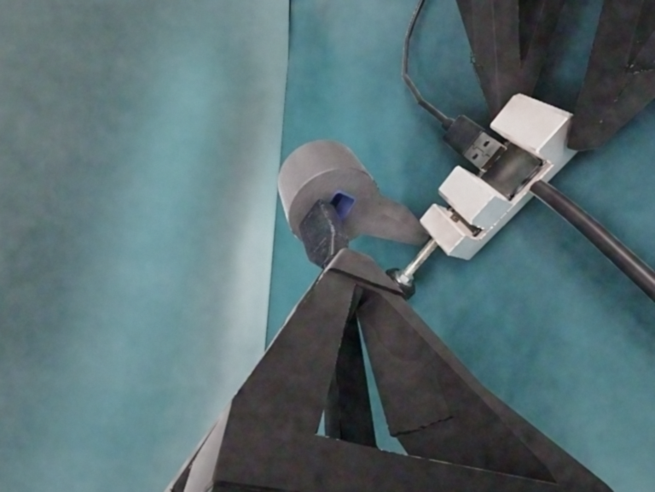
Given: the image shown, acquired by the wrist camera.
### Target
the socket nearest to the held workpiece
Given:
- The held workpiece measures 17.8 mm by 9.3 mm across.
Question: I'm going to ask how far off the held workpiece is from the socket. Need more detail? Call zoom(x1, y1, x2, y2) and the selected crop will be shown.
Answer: zoom(220, 120, 370, 270)
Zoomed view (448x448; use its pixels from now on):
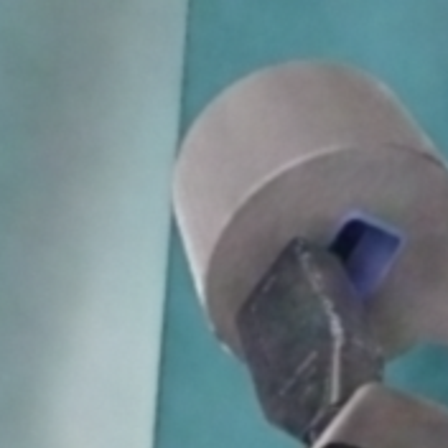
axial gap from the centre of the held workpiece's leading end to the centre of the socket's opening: 1.5 mm
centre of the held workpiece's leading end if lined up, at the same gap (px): (348, 282)

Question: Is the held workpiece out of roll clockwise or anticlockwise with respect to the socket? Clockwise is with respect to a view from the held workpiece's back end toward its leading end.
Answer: clockwise

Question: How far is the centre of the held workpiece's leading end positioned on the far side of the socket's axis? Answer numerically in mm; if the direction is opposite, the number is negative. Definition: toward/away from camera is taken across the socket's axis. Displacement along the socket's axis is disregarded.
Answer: -4.4
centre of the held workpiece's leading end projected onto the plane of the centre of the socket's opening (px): (282, 281)
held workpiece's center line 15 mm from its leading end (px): (309, 350)
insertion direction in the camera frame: [-0.27, -0.66, 0.70]
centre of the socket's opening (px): (345, 276)
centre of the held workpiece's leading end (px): (285, 287)
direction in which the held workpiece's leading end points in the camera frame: [-0.26, -0.66, 0.71]

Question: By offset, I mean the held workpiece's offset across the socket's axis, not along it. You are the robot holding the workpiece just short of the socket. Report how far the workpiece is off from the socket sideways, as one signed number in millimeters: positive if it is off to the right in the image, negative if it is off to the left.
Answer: -9.0 mm

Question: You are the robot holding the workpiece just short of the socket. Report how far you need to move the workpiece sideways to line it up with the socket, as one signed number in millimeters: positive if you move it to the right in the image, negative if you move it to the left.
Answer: +9.0 mm
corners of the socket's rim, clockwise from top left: (348, 215), (405, 237), (342, 330), (287, 315)
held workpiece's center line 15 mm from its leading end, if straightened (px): (311, 351)
